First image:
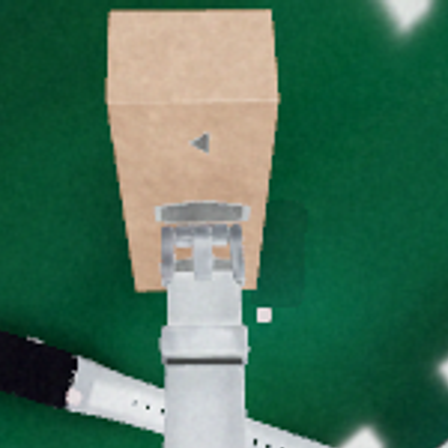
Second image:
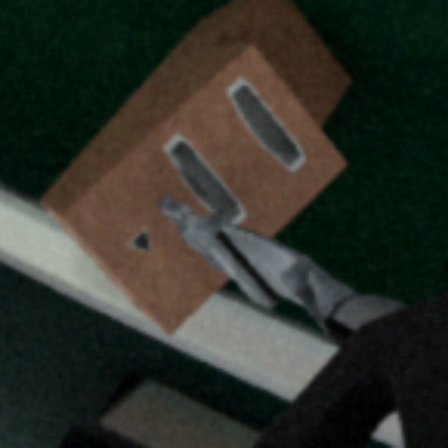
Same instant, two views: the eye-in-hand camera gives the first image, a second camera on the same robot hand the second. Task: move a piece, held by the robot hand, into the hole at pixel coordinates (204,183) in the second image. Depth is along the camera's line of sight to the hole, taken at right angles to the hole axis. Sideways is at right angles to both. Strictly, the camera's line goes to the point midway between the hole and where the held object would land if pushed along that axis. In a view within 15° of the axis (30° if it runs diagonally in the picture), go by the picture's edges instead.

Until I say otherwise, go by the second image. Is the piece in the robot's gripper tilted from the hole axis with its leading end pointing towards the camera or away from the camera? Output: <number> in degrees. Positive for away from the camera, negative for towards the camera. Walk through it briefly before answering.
If it were straight, the piece would be seen about 19° from end-on
It's seen about 20° from end-on
Its tail end leans 20 - 19 = 1° away from the camera, so its leading end points towards the camera
Final answer: -1
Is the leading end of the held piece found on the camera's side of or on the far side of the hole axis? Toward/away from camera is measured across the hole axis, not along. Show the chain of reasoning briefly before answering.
The second image: leading end at (187, 233), hole at (204, 183)
The first image: leading end at (202, 225), hole at (202, 212)
Let g be the gap along the axis, d the offset away from the second image's camera, and s the offset downward in the second image
s ≈ 12.3 mm
In the second image it looks -0.5 mm out along the axis: 0.32 g + 0.95 d - 0.07 s = -0.5
In the first image it looks 3.0 mm out along the axis: 0.69 g + 0.32 d - 0.65 s = 3.0
Solving: g = 18.7 mm, d = -5.9 mm
Final answer: Camera's side
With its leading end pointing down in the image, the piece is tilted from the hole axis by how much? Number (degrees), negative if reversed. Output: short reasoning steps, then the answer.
Leading end at (187, 233)
50 mm back along its center line: (271, 276)
If it were straight, that would be at (267, 269)
The difference has a component of 5.4 px down in the image
At about 5.48 px/mm, that's 5.4 / 5.48 = 1.0 mm
Its tail end leans asin(1.0 / 50) = 1° that way, so its leading end points up in the image
Final answer: -1
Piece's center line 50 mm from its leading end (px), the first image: (200, 398)
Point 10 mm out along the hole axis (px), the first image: (203, 240)
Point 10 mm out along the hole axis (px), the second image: (217, 187)
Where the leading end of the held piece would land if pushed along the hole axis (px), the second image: (164, 222)
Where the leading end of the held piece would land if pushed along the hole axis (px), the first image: (200, 168)
